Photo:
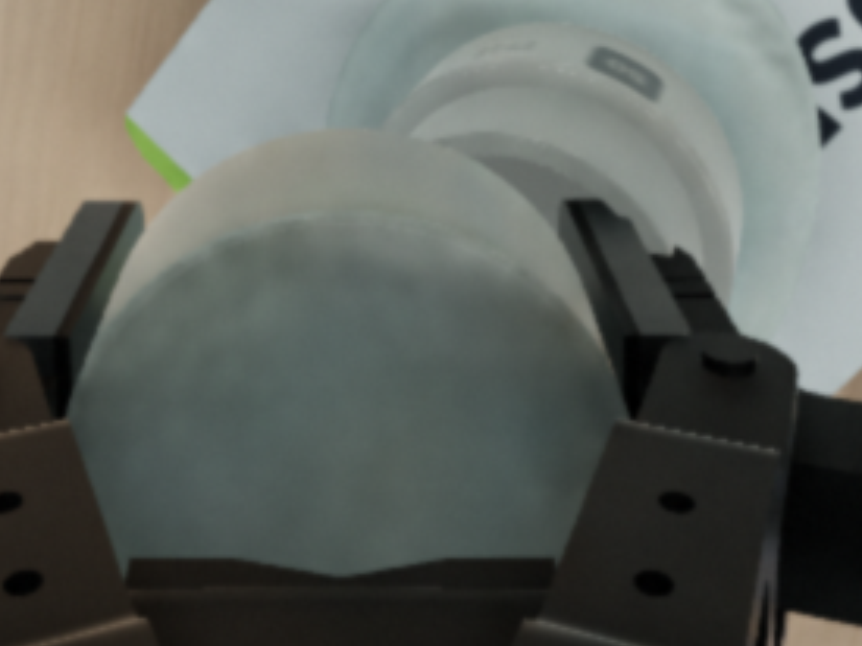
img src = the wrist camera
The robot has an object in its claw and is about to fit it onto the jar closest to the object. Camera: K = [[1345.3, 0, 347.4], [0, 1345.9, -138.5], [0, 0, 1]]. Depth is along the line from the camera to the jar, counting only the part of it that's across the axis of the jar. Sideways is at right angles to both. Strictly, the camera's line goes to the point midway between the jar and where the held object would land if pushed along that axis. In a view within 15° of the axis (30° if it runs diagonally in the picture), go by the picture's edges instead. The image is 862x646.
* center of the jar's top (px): (502, 307)
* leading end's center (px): (349, 364)
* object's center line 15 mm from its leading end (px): (347, 442)
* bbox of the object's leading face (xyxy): [103, 127, 595, 590]
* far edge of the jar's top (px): (421, 442)
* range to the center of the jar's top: 17.3 cm
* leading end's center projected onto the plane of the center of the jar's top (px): (409, 275)
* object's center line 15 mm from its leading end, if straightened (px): (298, 440)
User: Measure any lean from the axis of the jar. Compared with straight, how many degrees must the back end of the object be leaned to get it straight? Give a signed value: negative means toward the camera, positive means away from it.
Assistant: +9.6°
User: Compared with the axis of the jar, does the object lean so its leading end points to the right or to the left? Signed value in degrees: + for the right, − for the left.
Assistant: -16.3
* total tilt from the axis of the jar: 18.8°
